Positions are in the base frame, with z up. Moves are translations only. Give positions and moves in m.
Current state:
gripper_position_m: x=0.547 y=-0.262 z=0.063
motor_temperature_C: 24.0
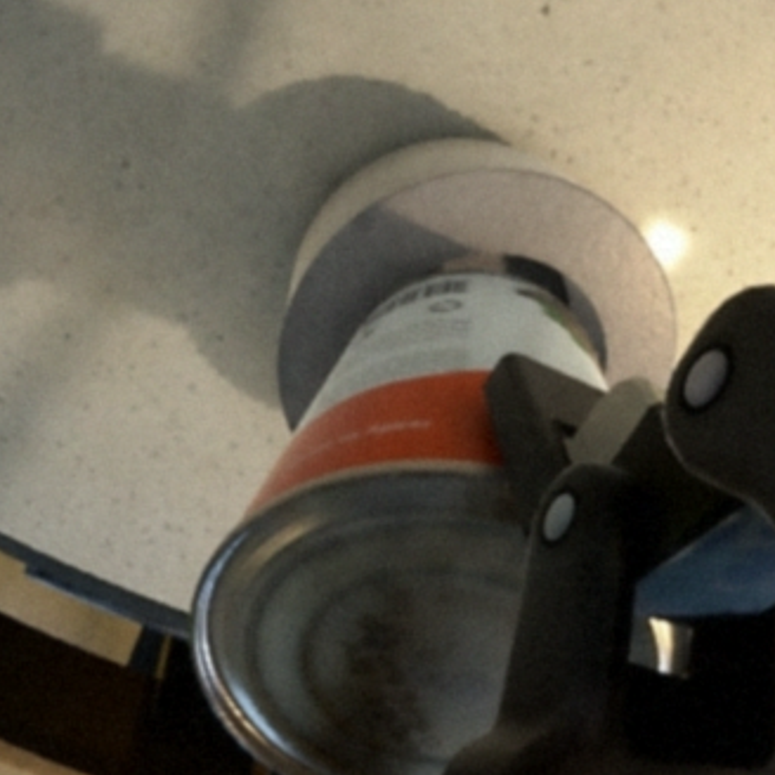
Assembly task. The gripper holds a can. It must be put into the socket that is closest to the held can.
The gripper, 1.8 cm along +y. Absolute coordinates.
x=0.547 y=-0.244 z=0.063

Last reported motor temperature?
24.0 C

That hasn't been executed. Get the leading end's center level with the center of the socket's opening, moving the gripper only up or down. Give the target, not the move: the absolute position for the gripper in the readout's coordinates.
x=0.547 y=-0.262 z=0.051
